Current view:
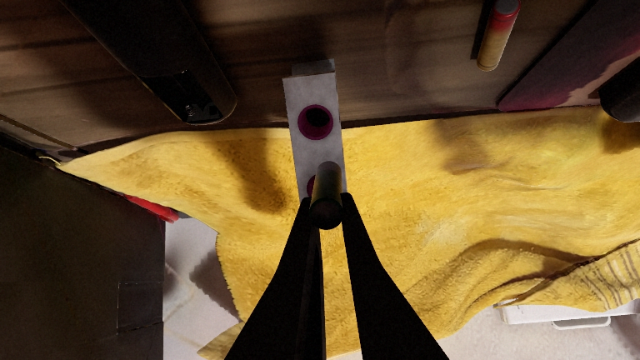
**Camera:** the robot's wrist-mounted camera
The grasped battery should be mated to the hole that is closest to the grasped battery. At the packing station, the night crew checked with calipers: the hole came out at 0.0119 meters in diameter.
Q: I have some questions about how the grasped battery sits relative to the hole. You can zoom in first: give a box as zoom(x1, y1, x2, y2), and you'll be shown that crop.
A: zoom(270, 110, 390, 230)
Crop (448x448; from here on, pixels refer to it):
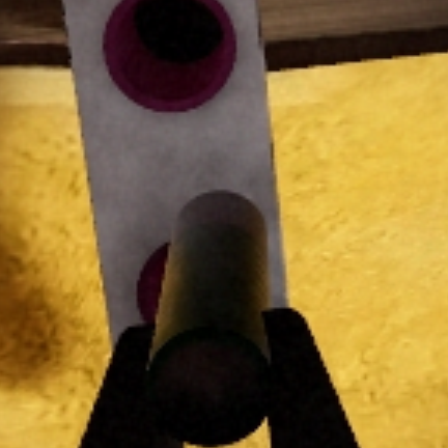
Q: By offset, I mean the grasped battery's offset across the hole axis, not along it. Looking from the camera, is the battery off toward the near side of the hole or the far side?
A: Near side
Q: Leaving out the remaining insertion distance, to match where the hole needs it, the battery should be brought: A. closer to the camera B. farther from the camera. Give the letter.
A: B
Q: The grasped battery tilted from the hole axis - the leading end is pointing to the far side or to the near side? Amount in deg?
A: Near side, 1°
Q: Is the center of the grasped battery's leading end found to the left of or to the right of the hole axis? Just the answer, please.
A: Right
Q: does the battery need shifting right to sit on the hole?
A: no
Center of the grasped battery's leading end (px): (220, 233)
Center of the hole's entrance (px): (199, 294)
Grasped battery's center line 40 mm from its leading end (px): (210, 376)
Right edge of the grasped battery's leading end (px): (267, 238)
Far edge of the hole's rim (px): (195, 343)
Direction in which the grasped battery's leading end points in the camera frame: [0.04, -0.31, 0.95]
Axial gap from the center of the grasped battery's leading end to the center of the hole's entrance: 5.3 mm
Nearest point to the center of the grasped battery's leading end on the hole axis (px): (198, 310)
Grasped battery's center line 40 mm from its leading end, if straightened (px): (209, 368)
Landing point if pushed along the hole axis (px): (221, 221)
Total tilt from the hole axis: 1°
